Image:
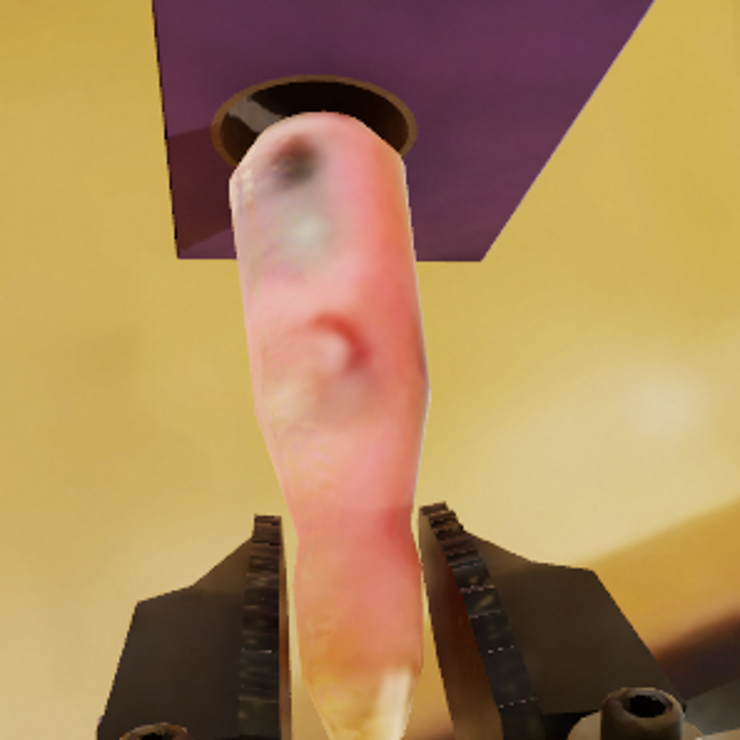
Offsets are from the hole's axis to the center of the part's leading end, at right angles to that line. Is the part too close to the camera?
Yes.
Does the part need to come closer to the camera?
No.
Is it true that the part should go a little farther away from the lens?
Yes
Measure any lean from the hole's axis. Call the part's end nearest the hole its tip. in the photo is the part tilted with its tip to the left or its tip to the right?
left
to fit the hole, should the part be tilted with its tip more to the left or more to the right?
right
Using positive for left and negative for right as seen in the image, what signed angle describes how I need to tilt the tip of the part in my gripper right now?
-3.5°
